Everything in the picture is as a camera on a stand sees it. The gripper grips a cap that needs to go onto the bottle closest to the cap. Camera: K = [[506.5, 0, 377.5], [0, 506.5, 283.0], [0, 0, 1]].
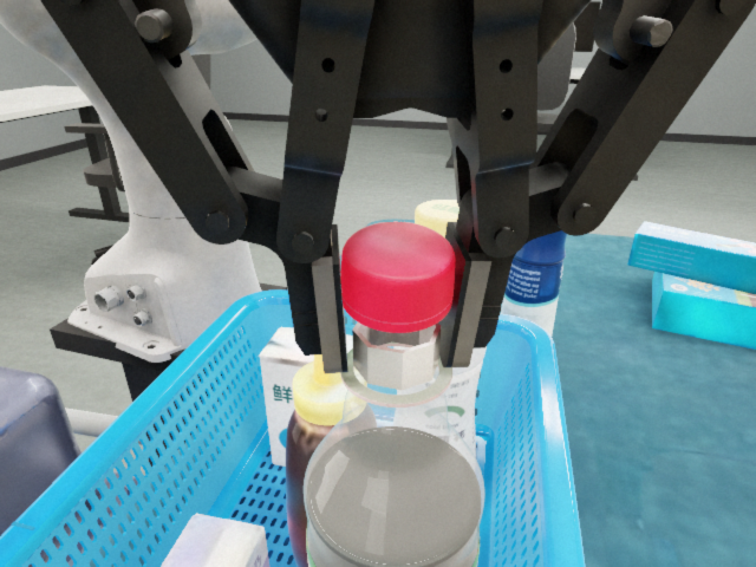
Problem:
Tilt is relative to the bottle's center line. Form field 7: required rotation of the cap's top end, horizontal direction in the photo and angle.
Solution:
Left, 1.7°

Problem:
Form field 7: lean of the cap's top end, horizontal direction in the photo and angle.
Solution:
Right, 1.7°

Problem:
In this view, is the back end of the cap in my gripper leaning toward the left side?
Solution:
No

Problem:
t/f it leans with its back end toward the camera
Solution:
true
